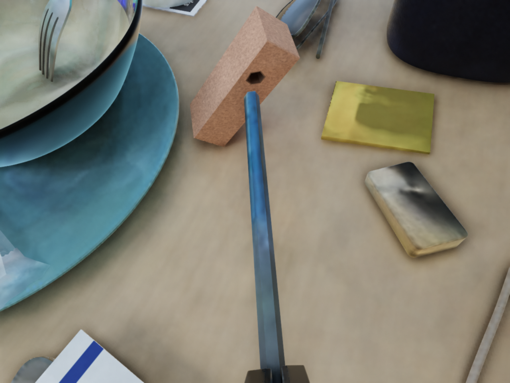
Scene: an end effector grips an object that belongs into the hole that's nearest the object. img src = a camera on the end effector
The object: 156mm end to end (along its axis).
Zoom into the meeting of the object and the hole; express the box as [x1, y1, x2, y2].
[200, 30, 330, 160]
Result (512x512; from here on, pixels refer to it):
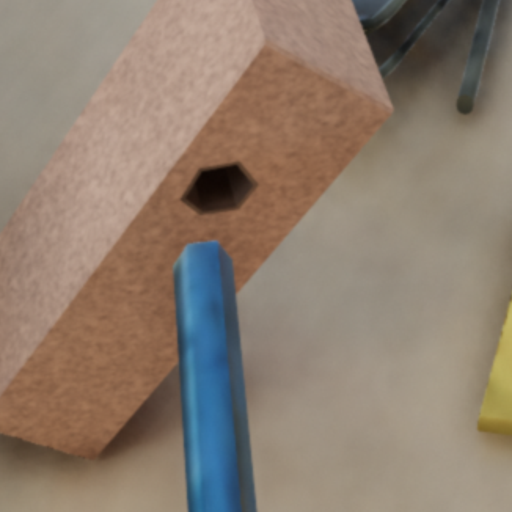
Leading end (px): (202, 257)
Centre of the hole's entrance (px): (219, 188)
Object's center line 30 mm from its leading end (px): (216, 431)
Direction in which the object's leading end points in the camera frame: [-0.06, -0.83, 0.56]
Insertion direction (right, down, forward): [-0.18, -0.83, 0.52]
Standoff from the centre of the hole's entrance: 20.7 mm
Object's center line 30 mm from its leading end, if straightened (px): (247, 434)
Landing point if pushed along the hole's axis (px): (176, 152)
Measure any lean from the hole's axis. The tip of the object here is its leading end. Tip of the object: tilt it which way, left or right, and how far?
6° to the left
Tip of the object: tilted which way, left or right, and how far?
6° to the right
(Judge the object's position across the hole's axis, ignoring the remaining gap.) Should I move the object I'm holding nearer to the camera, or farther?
I should move it farther.
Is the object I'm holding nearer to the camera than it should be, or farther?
It's nearer than it should be.
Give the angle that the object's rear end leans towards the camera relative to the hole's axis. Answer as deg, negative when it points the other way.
4
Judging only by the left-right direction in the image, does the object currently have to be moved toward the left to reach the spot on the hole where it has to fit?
No
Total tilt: 7°
